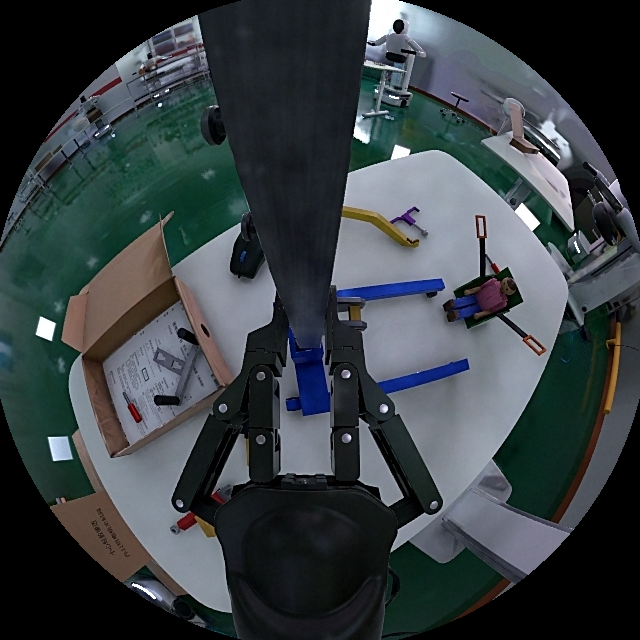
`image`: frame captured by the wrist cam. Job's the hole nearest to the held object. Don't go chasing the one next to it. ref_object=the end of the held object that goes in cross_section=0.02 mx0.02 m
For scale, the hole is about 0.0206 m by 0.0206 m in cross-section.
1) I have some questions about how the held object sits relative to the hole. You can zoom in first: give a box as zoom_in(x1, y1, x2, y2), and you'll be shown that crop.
zoom_in(260, 290, 360, 390)
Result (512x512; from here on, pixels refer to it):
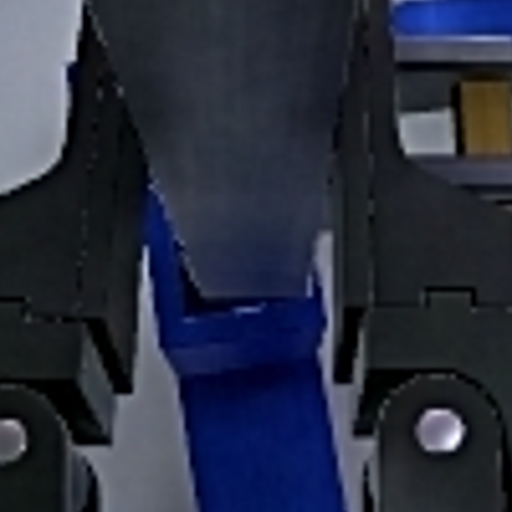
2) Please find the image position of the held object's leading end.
(254, 245)
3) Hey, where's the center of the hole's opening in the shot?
(231, 256)
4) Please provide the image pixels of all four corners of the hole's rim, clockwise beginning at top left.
(168, 211), (277, 194), (295, 301), (183, 318)
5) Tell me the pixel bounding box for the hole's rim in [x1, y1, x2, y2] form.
[168, 194, 295, 318]
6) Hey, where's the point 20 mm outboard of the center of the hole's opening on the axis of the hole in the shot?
(227, 229)
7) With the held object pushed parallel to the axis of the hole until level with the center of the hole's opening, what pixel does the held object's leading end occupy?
(255, 262)
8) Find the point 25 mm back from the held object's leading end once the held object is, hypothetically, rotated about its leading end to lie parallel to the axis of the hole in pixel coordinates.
(252, 207)
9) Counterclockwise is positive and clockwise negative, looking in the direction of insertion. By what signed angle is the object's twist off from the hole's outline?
-9°
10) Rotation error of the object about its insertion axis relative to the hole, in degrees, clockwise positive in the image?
+9
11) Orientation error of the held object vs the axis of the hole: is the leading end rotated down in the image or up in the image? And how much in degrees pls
1° up
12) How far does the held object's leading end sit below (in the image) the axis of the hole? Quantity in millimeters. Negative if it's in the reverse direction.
+1.1
